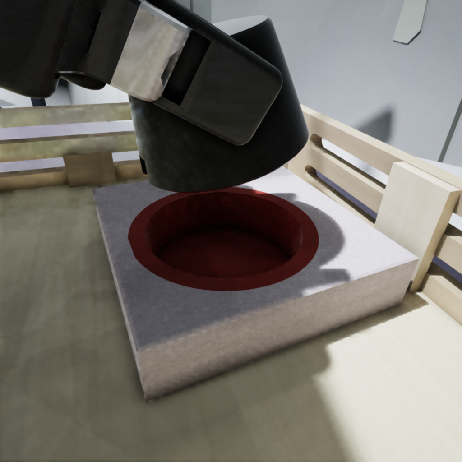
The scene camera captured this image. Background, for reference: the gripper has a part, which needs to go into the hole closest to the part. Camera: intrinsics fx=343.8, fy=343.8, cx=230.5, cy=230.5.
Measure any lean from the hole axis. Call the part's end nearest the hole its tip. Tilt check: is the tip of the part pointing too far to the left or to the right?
right
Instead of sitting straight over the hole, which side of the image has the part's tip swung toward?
Right
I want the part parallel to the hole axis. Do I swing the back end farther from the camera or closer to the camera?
farther
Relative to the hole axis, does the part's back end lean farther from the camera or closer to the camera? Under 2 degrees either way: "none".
closer
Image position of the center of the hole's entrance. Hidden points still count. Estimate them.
(224, 227)
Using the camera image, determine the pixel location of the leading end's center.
(223, 149)
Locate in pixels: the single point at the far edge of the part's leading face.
(223, 121)
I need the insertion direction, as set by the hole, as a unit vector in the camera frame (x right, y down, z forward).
[-0.03, 0.84, 0.54]
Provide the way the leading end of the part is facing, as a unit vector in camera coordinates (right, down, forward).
[0.22, 0.78, 0.58]
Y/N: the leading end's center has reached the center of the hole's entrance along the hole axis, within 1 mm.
no
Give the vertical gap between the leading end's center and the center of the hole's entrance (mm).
34.4
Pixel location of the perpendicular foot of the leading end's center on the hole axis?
(225, 148)
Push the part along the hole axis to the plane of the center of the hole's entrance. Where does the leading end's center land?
(222, 227)
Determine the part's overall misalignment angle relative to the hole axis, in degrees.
15
